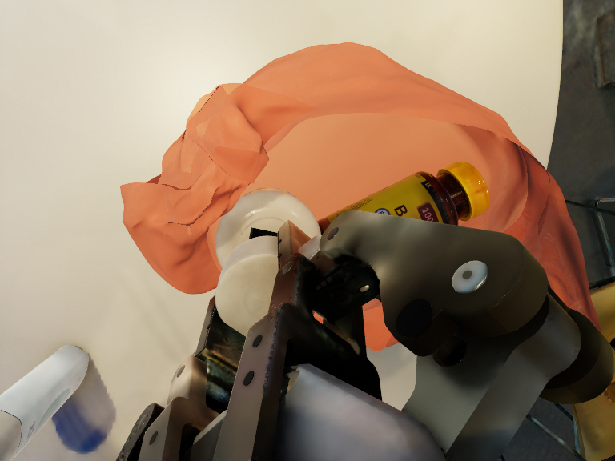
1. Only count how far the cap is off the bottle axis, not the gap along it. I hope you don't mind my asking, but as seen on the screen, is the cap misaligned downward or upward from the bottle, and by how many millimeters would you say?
Downward, 7 mm
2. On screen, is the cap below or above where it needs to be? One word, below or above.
below
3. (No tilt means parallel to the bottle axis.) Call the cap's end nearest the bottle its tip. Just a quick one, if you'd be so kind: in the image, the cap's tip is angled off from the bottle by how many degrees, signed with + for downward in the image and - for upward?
-13°
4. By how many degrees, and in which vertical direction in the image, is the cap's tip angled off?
13° up
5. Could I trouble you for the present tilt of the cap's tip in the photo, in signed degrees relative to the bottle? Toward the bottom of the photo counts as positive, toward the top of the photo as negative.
-13°
